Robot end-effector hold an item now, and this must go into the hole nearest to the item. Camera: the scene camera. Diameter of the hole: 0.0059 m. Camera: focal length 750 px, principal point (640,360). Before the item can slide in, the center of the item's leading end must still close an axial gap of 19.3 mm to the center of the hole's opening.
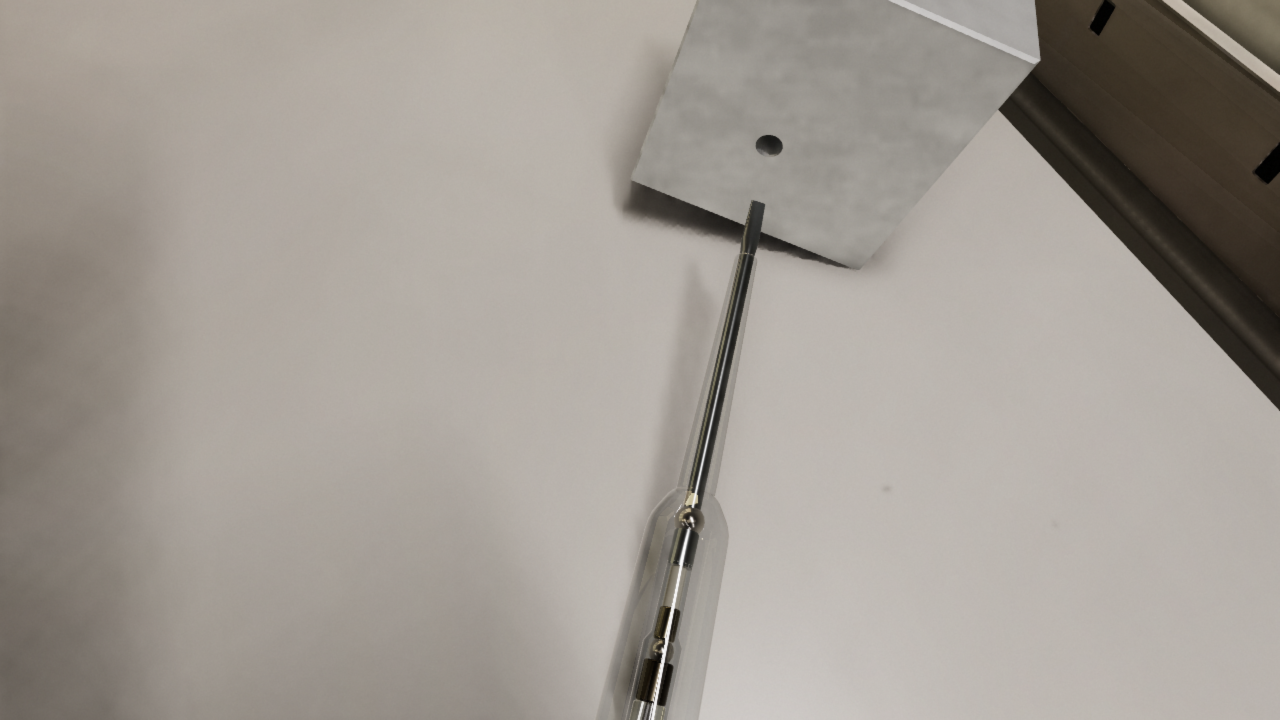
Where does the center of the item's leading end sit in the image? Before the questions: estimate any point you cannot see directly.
(758,202)
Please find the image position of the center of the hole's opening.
(769,146)
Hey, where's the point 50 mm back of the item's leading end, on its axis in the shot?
(708,434)
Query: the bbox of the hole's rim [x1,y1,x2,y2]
[755, 134, 782, 157]
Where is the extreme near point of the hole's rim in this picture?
(771,135)
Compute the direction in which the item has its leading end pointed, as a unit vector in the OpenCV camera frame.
[0.24, -0.89, 0.40]
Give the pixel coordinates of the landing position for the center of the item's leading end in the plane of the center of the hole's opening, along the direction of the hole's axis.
(772,140)
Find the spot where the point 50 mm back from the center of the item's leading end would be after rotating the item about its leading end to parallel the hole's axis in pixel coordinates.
(711,411)
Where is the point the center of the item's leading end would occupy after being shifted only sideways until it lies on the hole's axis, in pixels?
(755,207)
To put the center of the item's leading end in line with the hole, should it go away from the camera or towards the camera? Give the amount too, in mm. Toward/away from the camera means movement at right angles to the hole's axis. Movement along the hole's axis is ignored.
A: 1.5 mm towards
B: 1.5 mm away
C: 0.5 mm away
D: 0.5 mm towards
B
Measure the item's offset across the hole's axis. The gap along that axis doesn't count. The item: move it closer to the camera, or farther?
Farther
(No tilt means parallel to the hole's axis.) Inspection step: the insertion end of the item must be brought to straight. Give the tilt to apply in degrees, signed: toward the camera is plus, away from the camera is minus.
-10.2°
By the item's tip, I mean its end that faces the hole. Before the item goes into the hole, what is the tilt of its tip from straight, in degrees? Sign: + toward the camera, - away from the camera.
+10.2°
